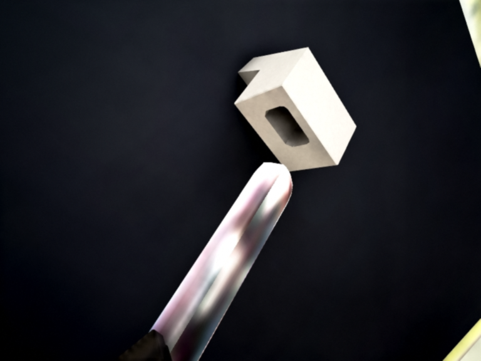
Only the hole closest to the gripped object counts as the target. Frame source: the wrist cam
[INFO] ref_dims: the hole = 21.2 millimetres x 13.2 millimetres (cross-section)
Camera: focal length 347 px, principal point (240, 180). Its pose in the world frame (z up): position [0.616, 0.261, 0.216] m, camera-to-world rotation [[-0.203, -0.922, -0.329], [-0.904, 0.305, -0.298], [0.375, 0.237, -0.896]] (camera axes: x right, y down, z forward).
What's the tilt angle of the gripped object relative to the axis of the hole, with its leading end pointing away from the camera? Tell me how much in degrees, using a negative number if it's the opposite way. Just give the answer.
-1
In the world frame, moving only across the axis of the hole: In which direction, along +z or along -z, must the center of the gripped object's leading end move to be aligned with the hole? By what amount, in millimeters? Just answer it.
-z, 6.1 mm
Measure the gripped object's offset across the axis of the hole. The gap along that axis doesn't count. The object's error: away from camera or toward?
Toward the camera.
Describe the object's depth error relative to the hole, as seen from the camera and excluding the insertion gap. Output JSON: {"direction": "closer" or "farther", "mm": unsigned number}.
{"direction": "closer", "mm": 3.3}
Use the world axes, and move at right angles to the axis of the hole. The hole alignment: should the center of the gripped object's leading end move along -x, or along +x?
+x
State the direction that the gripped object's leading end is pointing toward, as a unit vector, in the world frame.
[0.42, -0.81, -0.41]
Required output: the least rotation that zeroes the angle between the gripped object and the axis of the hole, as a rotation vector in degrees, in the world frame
[1, 0, 0]
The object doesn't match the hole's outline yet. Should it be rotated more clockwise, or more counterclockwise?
It should be rotated more counterclockwise.
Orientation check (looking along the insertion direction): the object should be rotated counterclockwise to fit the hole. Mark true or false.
True
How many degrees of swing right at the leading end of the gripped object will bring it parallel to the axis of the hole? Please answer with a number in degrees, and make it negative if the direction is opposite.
-1
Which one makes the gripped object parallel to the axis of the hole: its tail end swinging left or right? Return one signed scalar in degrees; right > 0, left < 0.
1
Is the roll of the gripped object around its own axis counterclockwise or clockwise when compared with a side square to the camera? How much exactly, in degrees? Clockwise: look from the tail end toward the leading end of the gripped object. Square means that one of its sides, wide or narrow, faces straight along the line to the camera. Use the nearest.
counterclockwise, 35°
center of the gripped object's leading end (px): (281, 171)
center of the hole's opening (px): (286, 127)
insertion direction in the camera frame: [0.48, -0.73, 0.48]
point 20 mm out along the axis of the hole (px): (265, 160)
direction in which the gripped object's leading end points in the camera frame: [0.50, -0.73, 0.47]
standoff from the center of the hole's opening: 22.8 mm
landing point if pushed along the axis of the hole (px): (304, 132)
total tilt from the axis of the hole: 1°
